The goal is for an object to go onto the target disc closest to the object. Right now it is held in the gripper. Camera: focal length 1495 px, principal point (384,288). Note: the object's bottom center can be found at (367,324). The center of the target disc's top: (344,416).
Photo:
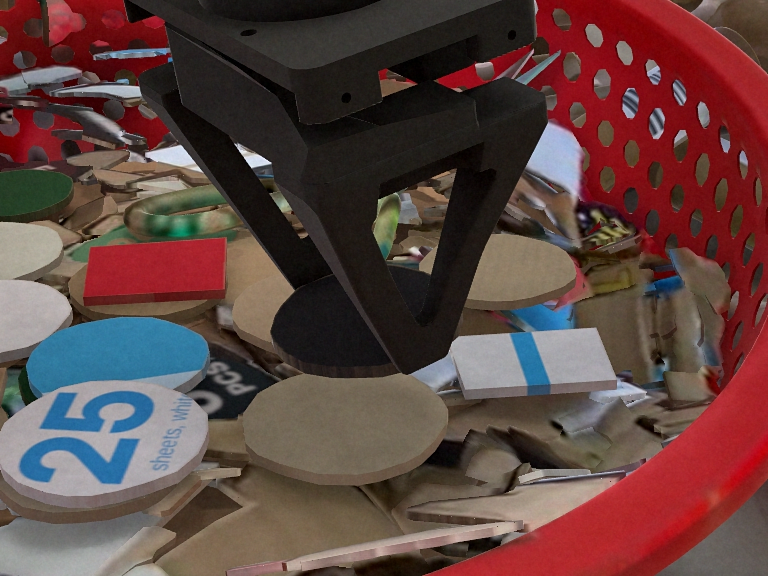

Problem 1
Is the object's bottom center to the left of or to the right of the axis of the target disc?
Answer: right
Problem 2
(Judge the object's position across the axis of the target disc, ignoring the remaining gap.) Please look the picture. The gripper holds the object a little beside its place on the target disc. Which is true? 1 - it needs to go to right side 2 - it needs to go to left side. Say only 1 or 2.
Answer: 2
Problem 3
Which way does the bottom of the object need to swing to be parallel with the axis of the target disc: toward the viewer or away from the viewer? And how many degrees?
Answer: 3.3° toward
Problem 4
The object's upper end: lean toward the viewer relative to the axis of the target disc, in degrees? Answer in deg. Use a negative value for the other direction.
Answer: 3.3
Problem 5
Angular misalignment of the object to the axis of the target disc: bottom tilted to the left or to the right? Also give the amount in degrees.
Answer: 6.0° right
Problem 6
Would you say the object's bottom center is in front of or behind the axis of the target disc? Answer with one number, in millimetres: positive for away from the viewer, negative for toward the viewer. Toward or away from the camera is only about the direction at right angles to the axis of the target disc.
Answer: -3.1
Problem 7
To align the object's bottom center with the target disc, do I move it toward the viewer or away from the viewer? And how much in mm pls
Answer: 3.1 mm away
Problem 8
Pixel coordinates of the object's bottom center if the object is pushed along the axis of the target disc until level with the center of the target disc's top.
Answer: (370,421)
